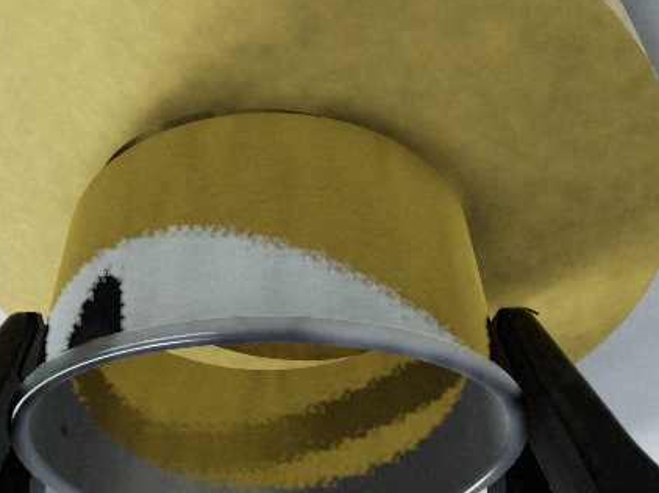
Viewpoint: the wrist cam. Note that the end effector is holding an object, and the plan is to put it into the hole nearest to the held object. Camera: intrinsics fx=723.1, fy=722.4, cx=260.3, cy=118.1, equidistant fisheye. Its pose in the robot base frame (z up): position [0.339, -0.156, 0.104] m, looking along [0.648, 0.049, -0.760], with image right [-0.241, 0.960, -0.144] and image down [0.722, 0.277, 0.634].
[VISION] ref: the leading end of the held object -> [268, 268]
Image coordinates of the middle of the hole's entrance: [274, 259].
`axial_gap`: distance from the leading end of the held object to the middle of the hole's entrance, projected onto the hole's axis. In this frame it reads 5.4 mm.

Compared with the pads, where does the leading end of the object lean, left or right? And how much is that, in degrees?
0°

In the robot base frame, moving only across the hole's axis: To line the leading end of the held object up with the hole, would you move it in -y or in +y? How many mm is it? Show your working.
Move right ≈ 0.7 mm, along [-0.15, 0.99, 0.00]
Move away from the camera ≈ 3.9 mm, along [0.99, 0.15, 0.00]
y: 0.7 × 0.99 + 3.9 × 0.15 = 1.3 mm
Answer: +y, 1.3 mm

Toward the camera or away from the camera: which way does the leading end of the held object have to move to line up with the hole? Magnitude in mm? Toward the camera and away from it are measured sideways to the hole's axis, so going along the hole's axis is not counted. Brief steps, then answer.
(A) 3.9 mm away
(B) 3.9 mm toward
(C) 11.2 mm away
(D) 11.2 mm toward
Leading end at [268, 268], hole at [274, 259]
Gap along the axis ≈ 5.4 mm
Pushed straight in, it lands at [272, 244]
Its miss has a component of 14.5 px toward the camera
Scale that way ≈ 3.7 px/mm
Offset = 14.5 / 3.7 = 3.9 mm
Answer: A

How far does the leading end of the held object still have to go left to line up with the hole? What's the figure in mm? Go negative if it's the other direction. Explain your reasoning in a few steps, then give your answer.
Leading end at [268, 268], hole at [274, 259]
Gap along the axis ≈ 5.4 mm
Pushed straight in, it lands at [272, 244]
Its miss has a component of 3.9 px left
Scale that way ≈ 5.88 px/mm
Offset = 3.9 / 5.88 = 0.7 mm
Answer: -0.7

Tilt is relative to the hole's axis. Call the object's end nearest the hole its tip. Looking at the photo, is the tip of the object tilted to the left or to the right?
To the left.

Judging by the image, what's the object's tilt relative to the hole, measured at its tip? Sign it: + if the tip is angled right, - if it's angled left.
-8°

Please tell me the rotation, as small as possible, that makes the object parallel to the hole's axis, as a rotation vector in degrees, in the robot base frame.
[8, 3, 0]

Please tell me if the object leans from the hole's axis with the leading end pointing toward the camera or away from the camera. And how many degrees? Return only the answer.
Away, 1°

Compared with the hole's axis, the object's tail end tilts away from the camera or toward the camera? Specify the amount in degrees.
Toward, 1°
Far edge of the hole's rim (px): [256, 356]
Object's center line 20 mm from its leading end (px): [268, 374]
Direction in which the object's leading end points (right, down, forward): [0.00, -0.63, 0.77]
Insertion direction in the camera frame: [0.14, -0.63, 0.76]
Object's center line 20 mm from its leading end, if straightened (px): [249, 373]
